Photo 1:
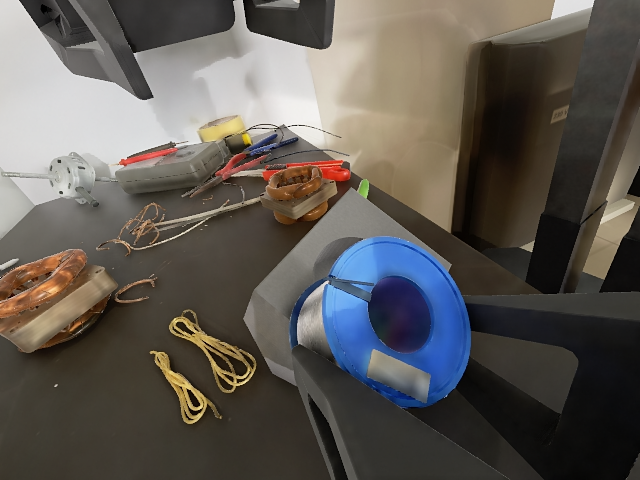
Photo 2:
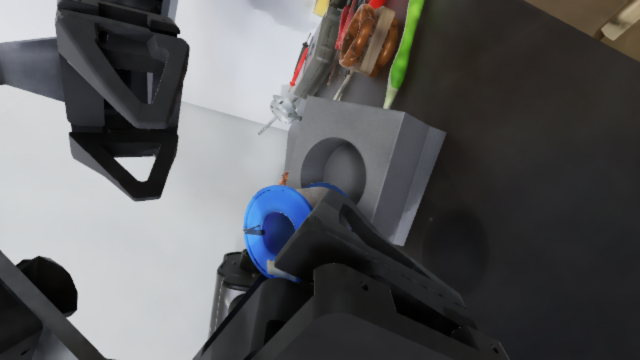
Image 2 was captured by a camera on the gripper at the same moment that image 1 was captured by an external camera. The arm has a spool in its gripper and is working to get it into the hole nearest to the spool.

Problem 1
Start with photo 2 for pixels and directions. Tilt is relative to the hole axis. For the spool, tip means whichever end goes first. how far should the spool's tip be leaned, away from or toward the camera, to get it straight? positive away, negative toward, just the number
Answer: -3°
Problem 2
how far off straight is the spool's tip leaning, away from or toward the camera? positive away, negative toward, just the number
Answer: +3°
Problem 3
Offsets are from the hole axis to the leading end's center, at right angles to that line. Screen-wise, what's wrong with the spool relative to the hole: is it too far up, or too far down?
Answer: It's too far down on the screen.
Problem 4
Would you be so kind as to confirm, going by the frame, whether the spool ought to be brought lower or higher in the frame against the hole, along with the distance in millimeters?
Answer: Higher, 26.4 mm
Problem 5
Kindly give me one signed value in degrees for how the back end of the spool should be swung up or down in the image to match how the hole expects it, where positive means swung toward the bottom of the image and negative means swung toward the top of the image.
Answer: -5°
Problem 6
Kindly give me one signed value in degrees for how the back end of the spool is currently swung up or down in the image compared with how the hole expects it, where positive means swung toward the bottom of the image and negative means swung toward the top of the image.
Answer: +5°
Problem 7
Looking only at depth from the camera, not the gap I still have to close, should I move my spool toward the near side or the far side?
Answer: Toward the near side.
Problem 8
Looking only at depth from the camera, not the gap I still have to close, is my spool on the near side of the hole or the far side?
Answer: It's on the far side.
